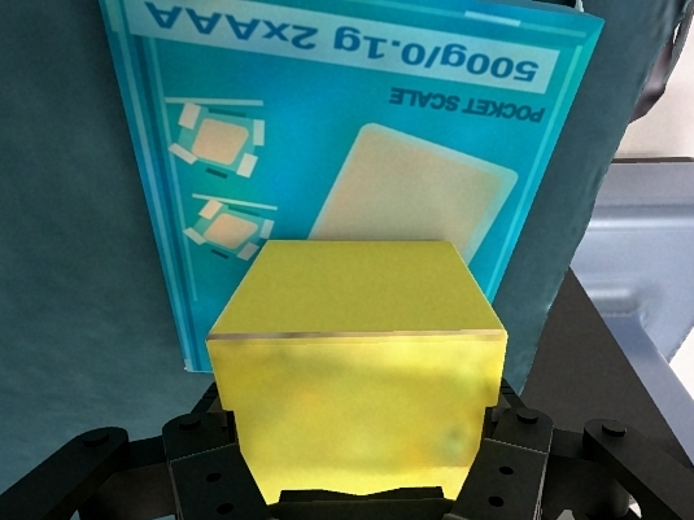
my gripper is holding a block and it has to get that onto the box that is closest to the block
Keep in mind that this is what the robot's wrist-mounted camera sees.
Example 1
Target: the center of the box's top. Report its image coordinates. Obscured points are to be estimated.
(340, 243)
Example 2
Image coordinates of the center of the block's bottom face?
(360, 320)
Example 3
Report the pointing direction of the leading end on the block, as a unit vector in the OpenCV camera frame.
[-0.04, -0.46, 0.89]
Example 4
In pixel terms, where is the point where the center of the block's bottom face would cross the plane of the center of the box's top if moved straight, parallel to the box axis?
(360, 303)
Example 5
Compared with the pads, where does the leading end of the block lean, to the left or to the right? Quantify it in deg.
0°
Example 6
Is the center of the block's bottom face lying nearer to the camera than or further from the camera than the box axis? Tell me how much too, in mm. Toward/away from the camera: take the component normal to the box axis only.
further, 30.4 mm
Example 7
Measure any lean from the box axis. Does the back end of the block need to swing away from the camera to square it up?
Yes
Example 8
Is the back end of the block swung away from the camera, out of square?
No
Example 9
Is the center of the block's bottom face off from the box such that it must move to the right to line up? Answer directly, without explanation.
no
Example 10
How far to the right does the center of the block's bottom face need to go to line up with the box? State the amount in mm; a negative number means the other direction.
-8.0
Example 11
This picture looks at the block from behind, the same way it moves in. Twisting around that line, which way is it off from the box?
Counterclockwise.
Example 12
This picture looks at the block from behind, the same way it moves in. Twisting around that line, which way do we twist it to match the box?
Clockwise.
